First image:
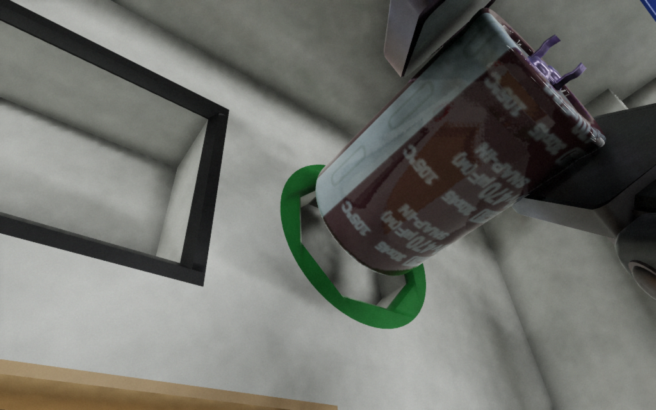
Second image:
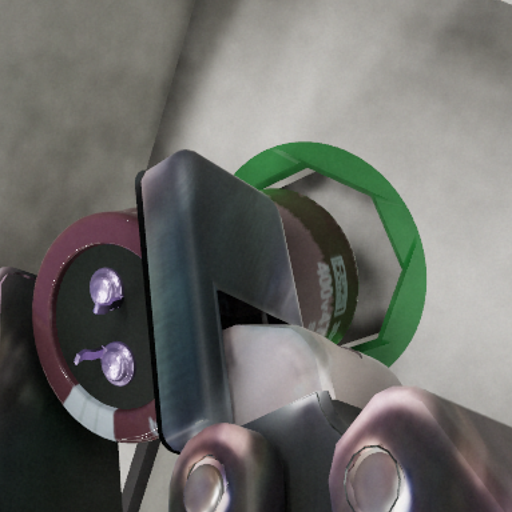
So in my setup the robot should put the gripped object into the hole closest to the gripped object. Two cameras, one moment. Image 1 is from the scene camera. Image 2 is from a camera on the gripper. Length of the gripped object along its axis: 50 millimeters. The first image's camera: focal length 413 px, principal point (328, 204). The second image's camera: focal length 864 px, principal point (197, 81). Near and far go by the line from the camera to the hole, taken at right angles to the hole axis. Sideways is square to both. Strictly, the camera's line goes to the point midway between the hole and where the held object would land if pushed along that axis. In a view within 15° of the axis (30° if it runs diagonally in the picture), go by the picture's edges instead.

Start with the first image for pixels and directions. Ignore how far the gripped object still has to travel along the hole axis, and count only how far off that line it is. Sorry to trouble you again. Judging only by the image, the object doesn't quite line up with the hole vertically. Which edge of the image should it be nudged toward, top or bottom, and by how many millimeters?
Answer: Bottom, 2.6 mm
